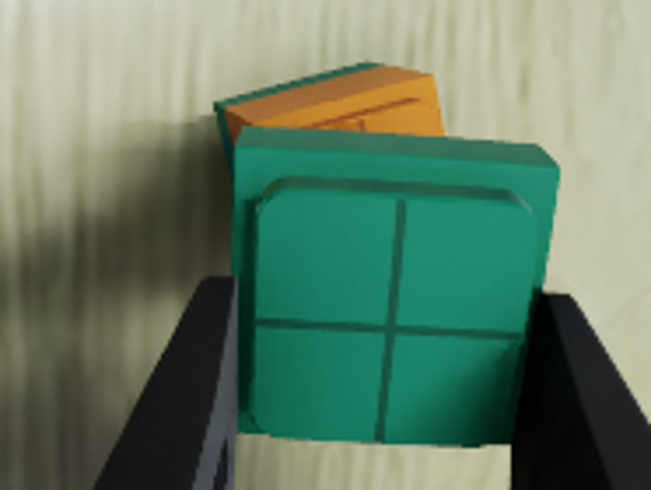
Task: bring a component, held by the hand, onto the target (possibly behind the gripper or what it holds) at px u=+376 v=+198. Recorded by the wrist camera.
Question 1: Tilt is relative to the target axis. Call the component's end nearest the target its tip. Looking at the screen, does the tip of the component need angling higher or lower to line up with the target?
Lower
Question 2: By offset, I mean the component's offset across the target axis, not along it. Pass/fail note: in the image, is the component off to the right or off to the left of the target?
Off to the left
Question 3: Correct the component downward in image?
Yes
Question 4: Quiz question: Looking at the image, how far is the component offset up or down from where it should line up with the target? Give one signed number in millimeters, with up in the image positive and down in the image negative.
+2 mm
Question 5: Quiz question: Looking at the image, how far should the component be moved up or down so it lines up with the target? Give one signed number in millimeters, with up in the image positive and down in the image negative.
-2 mm
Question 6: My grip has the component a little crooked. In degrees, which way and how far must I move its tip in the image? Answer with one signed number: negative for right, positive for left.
19°
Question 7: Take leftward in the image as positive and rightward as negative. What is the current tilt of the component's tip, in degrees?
-19°
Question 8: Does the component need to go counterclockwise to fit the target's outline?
Yes
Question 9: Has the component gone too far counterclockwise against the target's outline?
No
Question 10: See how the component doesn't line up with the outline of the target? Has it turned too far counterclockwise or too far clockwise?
clockwise
